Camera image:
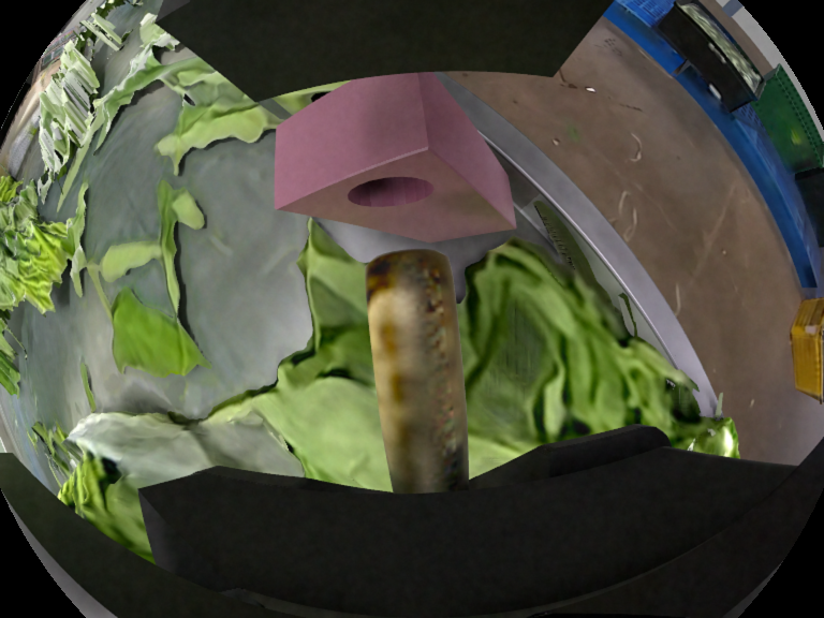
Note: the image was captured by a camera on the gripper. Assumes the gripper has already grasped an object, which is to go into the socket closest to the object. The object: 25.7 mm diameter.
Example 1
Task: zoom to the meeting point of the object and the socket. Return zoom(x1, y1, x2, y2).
zoom(200, 100, 630, 530)
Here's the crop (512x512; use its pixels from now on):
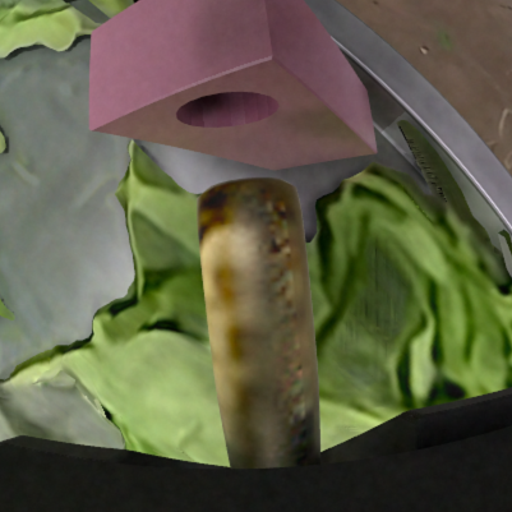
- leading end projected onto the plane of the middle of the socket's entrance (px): (238, 107)
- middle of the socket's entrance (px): (227, 111)

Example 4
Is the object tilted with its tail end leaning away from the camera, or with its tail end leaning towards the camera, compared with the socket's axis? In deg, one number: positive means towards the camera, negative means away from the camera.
4.6
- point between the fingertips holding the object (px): (277, 482)
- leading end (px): (246, 187)
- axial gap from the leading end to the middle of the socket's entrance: 21.1 mm
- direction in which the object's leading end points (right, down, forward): [-0.11, -0.99, 0.04]
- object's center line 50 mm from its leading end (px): (267, 386)
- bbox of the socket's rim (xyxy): [176, 91, 278, 127]
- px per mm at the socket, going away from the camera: 1.3
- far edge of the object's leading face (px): (246, 196)

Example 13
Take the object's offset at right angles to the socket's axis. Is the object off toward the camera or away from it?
toward

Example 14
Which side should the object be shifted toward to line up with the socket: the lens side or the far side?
the far side
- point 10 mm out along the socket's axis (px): (231, 147)
